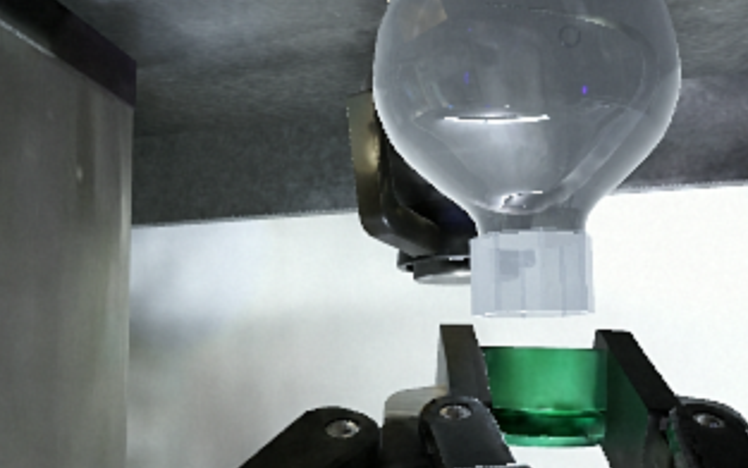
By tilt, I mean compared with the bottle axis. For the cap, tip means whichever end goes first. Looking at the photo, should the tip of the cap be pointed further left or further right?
It should be pointed further left.
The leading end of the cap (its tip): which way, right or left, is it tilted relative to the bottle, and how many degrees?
Right, 2°
